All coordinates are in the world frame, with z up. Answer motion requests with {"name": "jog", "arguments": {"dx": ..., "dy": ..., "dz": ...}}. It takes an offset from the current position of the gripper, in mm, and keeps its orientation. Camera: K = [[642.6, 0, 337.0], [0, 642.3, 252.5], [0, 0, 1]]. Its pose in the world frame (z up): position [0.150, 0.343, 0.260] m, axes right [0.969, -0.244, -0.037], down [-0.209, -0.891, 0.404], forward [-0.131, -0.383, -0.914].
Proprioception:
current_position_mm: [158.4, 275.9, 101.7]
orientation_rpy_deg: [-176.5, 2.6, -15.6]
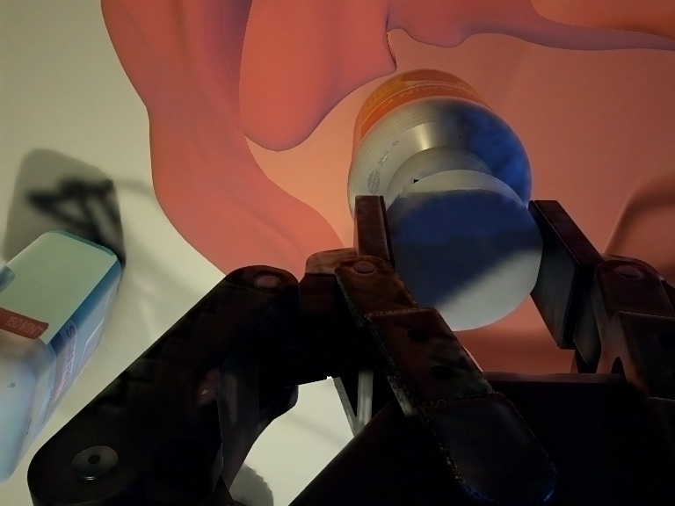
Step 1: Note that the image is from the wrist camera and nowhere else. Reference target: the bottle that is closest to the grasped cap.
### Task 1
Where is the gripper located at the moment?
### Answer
[158.4, 275.9, 101.7]
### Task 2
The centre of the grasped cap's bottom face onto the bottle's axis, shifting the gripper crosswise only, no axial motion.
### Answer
{"name": "jog", "arguments": {"dx": 0.2, "dy": 1.9, "dz": 0.0}}
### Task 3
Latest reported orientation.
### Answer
[-176.5, 2.6, -15.6]
